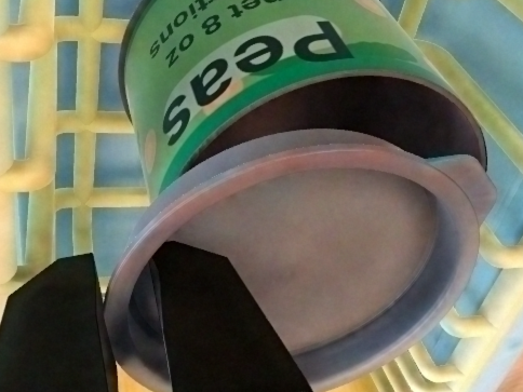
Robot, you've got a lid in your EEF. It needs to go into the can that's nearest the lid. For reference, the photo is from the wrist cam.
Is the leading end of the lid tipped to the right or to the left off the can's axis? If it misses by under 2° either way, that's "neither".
neither
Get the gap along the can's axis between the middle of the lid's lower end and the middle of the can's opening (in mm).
5.2 mm
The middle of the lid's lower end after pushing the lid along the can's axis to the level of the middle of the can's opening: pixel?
[276, 238]
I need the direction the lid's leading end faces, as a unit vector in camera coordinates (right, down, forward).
[-0.25, -0.68, 0.69]
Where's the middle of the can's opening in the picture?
[329, 218]
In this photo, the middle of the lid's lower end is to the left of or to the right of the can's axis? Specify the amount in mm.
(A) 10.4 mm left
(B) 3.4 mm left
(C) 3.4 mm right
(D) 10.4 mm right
A
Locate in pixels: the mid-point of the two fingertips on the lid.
[130, 296]
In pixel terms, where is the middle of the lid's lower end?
[284, 257]
